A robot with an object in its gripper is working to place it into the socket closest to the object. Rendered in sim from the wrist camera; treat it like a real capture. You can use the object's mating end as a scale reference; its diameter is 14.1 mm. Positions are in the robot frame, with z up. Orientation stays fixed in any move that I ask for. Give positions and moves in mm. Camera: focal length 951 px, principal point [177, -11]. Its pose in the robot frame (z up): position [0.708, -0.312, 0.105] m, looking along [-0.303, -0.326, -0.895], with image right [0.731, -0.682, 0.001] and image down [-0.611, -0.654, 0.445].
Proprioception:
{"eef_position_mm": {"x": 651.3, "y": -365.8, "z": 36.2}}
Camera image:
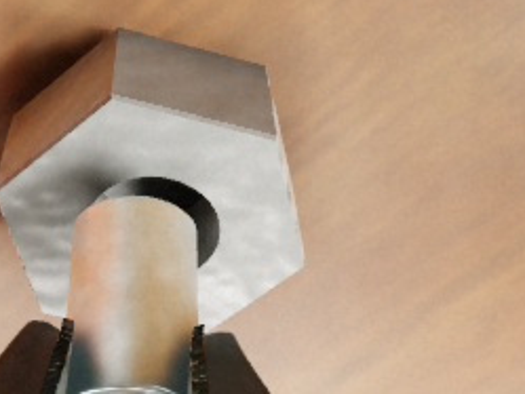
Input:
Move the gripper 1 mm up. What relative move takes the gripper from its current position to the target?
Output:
{"x": 0.0, "y": 0.0, "z": 1.0}
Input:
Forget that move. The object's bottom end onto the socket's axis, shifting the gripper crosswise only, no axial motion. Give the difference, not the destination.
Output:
{"x": -1.9, "y": -4.6, "z": 0.0}
